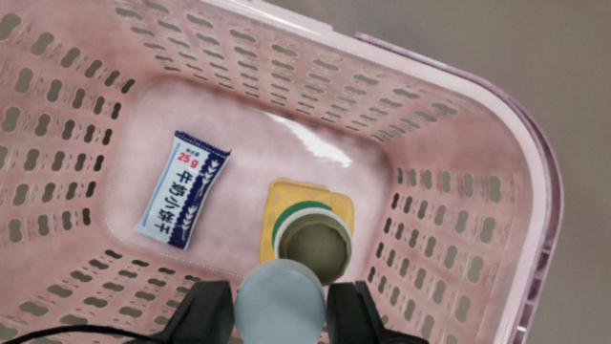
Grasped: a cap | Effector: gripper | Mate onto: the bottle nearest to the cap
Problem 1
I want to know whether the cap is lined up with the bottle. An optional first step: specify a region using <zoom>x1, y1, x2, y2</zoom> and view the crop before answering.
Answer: <zoom>150, 114, 380, 344</zoom>
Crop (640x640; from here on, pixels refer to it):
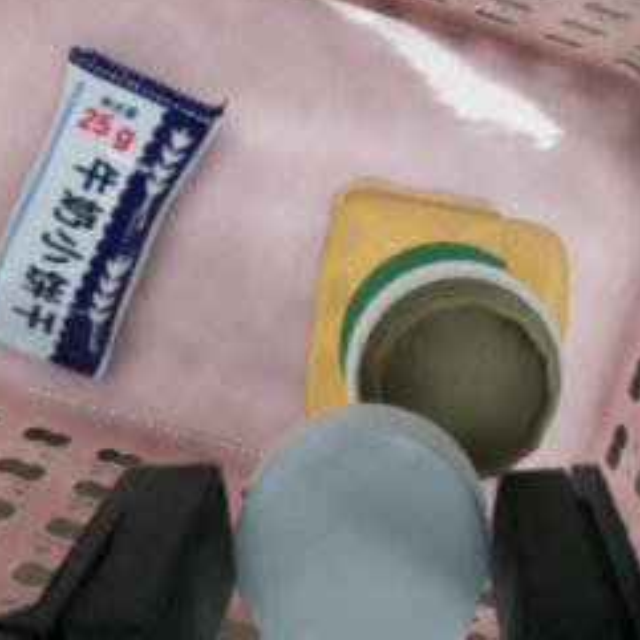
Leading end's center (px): (365, 525)
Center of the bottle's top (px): (465, 390)
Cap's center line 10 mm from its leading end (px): (362, 548)
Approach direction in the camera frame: [-0.08, -0.02, 1.00]
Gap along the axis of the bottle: 18.1 mm
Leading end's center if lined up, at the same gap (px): (478, 417)
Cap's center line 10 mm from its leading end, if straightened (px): (366, 550)
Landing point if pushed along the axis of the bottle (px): (363, 487)

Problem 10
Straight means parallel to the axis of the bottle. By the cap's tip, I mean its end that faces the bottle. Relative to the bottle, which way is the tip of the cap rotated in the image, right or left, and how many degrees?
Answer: Right, 3.2 degrees

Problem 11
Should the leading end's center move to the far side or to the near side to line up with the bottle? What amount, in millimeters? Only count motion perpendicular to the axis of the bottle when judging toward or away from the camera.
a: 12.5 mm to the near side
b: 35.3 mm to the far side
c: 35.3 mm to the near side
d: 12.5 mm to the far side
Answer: a

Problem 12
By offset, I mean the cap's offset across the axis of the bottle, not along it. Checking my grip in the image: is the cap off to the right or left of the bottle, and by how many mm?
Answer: Left, 21.2 mm

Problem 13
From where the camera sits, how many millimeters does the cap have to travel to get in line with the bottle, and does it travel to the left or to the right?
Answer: 21.2 mm, to the right
